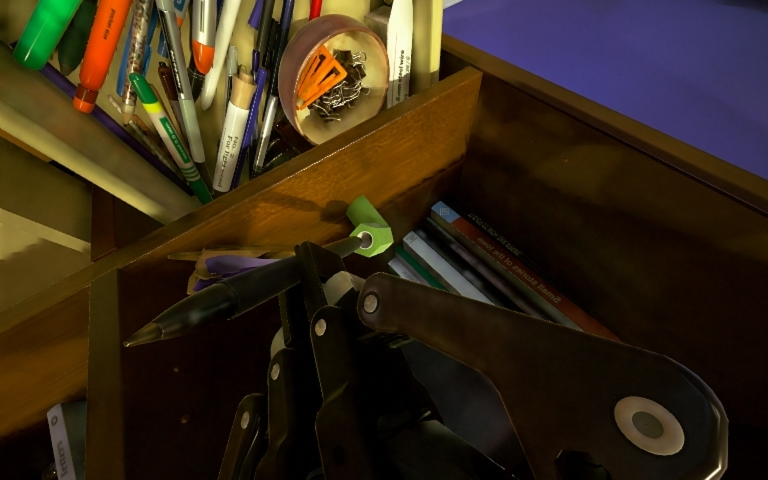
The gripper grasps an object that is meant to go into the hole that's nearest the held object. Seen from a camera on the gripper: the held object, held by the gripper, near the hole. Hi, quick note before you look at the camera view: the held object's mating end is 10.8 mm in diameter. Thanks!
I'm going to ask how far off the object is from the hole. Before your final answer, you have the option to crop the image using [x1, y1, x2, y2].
[310, 170, 410, 270]
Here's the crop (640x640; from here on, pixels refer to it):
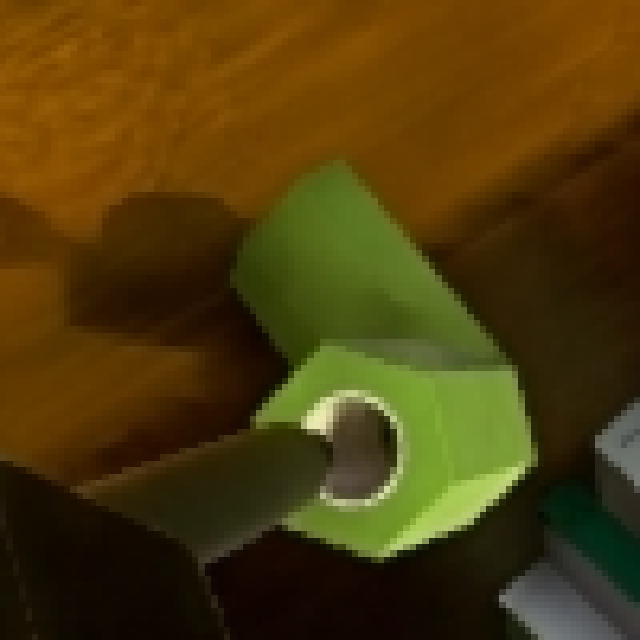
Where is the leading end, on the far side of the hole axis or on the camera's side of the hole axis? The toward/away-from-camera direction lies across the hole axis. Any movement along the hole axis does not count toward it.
Far side
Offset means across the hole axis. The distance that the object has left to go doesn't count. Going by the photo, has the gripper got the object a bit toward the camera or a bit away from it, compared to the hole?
A bit away from the camera, 1.7 mm.
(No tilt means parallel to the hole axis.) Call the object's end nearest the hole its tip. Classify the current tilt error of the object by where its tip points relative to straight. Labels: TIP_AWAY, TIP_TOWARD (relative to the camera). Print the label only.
TIP_AWAY
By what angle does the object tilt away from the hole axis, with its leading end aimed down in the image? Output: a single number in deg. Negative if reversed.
-5
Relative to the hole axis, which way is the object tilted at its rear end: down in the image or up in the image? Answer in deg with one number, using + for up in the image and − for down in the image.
-5
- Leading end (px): (312, 454)
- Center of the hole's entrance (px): (350, 449)
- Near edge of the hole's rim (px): (399, 441)
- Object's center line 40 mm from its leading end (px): (178, 513)
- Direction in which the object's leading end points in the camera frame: [0.21, -0.13, 0.97]
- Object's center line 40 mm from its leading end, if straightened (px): (148, 483)
